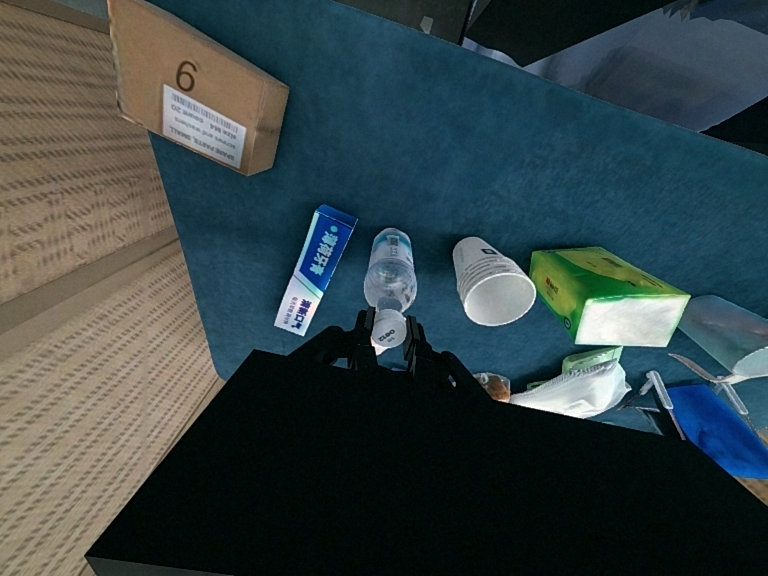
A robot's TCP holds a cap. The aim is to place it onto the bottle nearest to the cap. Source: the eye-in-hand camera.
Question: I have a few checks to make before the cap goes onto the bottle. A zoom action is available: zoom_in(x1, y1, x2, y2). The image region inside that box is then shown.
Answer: zoom_in(350, 280, 450, 380)
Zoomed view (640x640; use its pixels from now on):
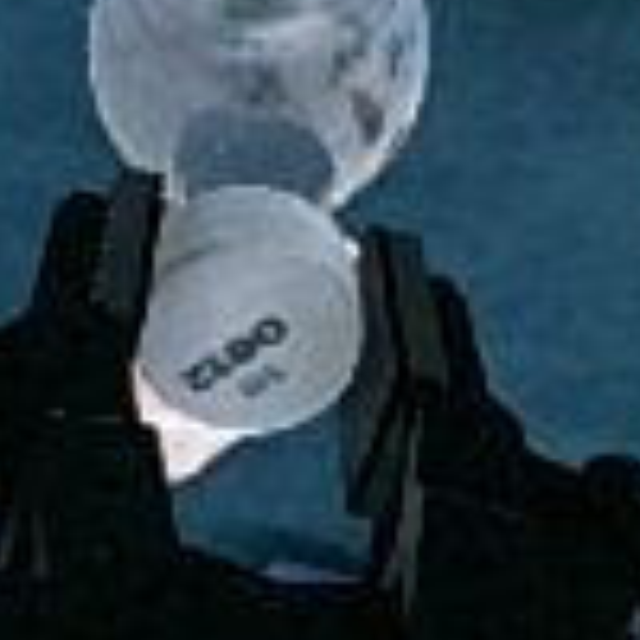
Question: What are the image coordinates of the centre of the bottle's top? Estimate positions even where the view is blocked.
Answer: (250, 234)
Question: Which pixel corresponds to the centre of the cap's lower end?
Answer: (246, 277)
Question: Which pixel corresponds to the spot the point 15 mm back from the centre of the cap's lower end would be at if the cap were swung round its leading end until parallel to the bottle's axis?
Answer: (243, 356)
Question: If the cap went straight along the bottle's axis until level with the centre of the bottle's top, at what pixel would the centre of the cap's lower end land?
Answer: (248, 235)
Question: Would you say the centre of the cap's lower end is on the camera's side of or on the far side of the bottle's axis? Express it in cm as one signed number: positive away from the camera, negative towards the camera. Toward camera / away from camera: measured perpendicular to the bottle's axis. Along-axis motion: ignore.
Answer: +0.02
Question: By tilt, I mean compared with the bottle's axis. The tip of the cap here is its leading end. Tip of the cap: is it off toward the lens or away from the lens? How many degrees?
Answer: Away from the lens, 11.3°
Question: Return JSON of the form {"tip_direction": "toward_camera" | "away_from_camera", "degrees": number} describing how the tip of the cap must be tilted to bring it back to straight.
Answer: {"tip_direction": "toward_camera", "degrees": 11.3}
